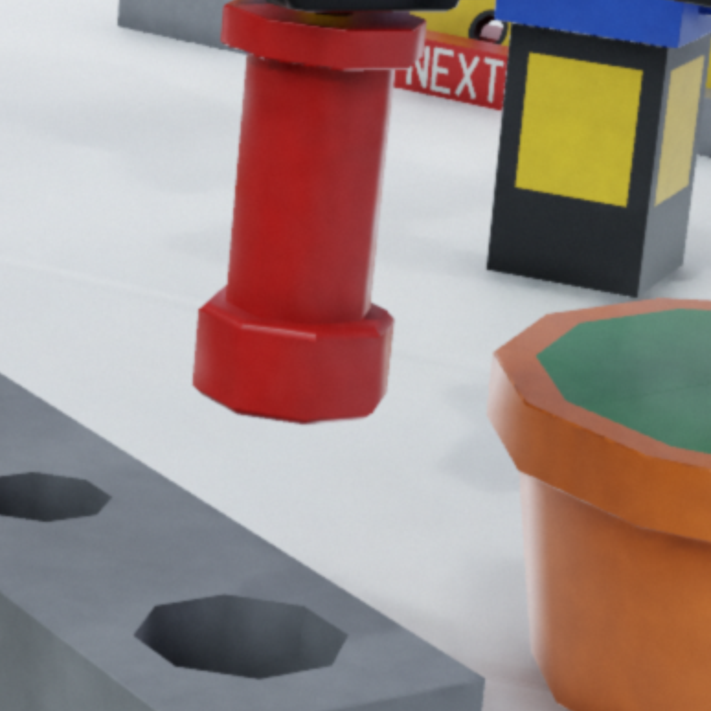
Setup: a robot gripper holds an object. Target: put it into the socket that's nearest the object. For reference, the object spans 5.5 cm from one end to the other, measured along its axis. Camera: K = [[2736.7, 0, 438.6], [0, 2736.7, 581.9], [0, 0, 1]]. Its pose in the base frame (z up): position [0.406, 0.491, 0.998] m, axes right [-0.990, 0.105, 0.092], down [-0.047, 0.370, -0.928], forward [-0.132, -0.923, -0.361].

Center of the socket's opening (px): (241, 635)
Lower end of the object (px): (289, 398)
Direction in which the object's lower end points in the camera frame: [-0.11, 0.93, 0.34]
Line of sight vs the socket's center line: 67.4 degrees
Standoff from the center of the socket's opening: 26 mm
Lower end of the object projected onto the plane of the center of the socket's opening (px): (271, 631)
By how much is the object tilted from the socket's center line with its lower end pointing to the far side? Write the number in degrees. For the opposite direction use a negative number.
-1.2
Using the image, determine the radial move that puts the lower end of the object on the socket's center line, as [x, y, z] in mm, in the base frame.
[3.3, 1.4, 0.0]
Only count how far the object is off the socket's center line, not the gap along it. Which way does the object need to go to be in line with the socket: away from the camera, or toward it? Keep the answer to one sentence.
It needs to go toward the camera.
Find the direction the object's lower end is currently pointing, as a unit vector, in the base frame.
[0.02, 0.02, -1.00]
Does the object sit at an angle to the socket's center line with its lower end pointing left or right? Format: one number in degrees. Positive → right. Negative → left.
-1.1
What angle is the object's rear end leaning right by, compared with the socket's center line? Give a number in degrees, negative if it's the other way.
1.1
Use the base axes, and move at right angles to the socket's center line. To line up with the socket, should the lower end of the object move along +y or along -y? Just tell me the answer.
+y
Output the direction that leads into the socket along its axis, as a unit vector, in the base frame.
[0.00, 0.00, -1.00]
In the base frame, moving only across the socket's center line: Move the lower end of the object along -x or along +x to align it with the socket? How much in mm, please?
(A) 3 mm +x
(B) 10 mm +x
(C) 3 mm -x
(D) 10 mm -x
A
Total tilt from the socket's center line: 1.6 degrees
